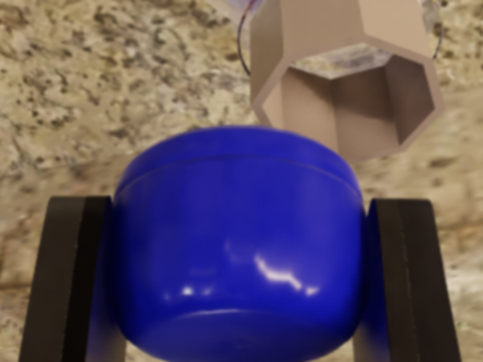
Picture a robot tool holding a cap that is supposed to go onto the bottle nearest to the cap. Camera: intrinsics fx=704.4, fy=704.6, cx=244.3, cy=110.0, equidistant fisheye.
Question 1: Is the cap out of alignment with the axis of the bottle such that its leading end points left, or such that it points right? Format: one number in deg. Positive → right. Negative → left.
0
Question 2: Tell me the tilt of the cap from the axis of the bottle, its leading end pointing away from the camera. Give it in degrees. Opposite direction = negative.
-4
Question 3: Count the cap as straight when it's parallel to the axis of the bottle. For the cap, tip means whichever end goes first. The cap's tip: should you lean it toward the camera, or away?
away
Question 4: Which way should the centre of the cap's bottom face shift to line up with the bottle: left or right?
right
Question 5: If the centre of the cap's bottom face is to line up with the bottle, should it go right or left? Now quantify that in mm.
right, 15.3 mm
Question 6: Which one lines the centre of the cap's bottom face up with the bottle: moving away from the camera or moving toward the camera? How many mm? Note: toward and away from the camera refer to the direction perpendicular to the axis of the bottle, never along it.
toward, 3.1 mm
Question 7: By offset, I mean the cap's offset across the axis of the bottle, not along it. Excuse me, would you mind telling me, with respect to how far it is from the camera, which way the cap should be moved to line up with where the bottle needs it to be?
Nearer the camera
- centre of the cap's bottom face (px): [237, 191]
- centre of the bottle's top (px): [350, 107]
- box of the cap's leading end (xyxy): [117, 119, 358, 244]
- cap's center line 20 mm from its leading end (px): [238, 339]
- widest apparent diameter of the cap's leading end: 242 px
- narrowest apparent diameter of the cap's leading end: 124 px
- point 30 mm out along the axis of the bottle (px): [374, 313]
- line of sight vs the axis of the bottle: 49°
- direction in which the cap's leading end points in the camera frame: [-0.01, -0.80, 0.60]
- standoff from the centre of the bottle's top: 10.4 mm
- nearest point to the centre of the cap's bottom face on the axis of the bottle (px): [358, 170]
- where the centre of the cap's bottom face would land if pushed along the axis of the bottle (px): [238, 128]
